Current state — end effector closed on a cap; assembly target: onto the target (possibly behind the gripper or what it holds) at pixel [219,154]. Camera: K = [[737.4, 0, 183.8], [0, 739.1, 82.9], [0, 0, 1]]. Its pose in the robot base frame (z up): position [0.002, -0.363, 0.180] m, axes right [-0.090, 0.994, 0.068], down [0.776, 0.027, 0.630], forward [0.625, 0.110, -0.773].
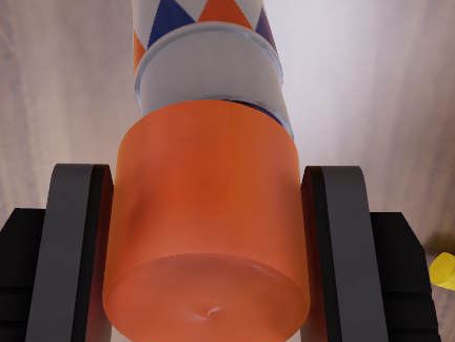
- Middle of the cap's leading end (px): [207, 164]
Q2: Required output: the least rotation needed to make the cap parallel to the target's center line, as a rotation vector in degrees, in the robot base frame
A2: [-6, -4, 0]
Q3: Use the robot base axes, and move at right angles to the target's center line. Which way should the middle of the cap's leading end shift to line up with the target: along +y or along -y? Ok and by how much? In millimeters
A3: 3 mm +y
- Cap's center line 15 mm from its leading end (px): [206, 248]
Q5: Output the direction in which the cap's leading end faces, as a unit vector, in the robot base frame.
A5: [-0.07, 0.10, -0.99]
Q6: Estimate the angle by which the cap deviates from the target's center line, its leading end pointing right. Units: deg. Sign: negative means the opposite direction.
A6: 6
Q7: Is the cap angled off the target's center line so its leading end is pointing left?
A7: No
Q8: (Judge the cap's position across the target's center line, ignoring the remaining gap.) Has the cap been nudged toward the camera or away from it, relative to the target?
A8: Toward it
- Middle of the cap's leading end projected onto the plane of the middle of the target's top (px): [203, 131]
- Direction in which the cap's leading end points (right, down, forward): [0.03, -0.68, 0.74]
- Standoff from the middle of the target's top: 7 mm
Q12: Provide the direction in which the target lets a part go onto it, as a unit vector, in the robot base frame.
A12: [0.00, 0.00, -1.00]
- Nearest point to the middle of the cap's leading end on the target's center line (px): [223, 187]
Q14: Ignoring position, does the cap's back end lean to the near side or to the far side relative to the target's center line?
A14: Far side
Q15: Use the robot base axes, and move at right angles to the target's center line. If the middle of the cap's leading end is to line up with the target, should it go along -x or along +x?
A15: +x
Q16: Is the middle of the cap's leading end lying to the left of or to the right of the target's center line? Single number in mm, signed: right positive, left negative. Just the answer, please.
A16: -2
